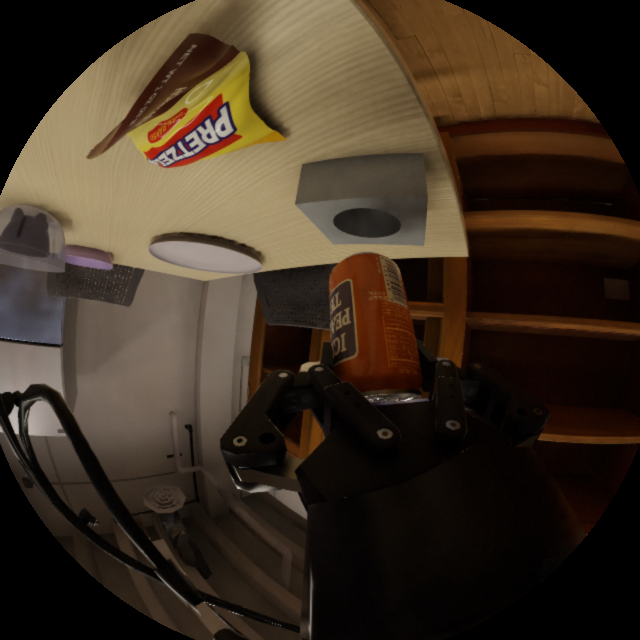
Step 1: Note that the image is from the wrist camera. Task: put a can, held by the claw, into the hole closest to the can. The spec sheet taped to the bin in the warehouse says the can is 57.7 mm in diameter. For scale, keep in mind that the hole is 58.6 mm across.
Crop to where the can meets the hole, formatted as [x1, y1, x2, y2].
[210, 170, 500, 460]
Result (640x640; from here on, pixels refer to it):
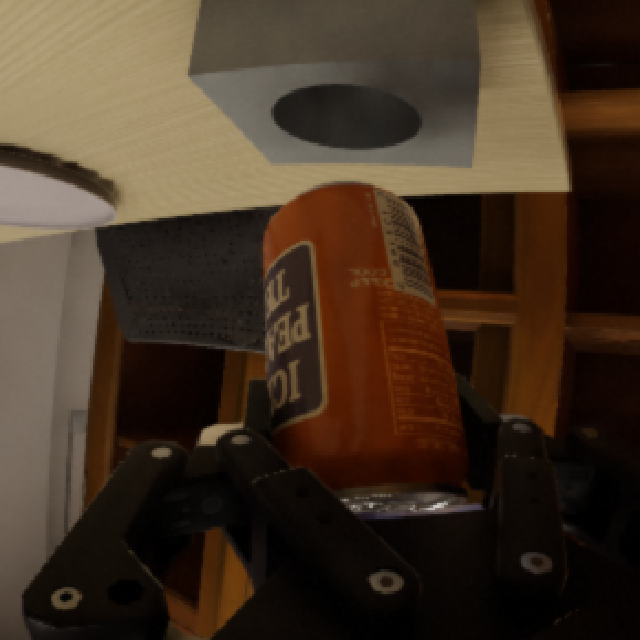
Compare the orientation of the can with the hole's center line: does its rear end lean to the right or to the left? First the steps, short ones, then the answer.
Leading end at [339, 224]
50 mm back along its center line: [355, 342]
If it were straight, that would be at [327, 358]
The difference has a component of 25.0 px to the right
At about 2.92 px/mm, that's 25.0 / 2.92 = 8.6 mm
Its rear end leans asin(8.6 / 50) = 10° that way, so its leading end points to the left
Answer: right
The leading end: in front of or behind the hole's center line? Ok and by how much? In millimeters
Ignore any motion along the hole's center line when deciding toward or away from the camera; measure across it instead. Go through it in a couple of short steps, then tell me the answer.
Leading end at [339, 224], hole at [346, 120]
Gap along the axis ≈ 42.5 mm
Pushed straight in, it lands at [346, 121]
Its miss has a component of 0.9 px away from the viewer
Scale that way ≈ 1.08 px/mm
Offset = 0.9 / 1.08 = 0.8 mm
Answer: 0.8 mm behind
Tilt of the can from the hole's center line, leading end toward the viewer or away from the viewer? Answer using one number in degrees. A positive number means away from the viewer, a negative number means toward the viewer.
27
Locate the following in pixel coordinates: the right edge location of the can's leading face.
[401, 222]
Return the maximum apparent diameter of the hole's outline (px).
150
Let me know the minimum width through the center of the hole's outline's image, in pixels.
64
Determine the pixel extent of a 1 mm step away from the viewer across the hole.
1.1
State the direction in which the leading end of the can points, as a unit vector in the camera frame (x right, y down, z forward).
[0.00, -0.87, 0.50]
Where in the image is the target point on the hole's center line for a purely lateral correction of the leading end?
[339, 223]
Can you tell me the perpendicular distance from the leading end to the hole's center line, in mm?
0.9
